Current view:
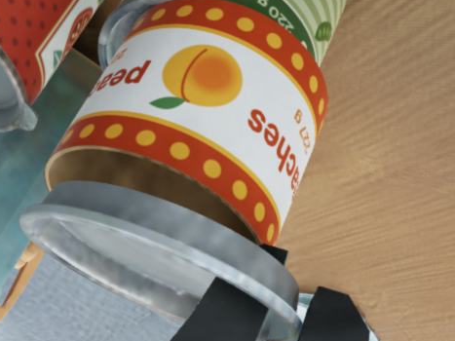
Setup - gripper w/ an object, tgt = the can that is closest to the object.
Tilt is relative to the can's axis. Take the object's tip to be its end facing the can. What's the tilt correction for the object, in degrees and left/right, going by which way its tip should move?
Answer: 3° right
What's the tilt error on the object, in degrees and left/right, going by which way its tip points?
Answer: 3° left
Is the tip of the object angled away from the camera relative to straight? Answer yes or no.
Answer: no
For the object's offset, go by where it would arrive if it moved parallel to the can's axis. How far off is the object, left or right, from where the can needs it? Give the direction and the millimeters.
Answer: 7.0 mm right
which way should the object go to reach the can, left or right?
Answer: left
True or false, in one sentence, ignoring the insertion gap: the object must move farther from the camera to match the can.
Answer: True, it must move farther from the camera.
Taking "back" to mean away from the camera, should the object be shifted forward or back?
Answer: back
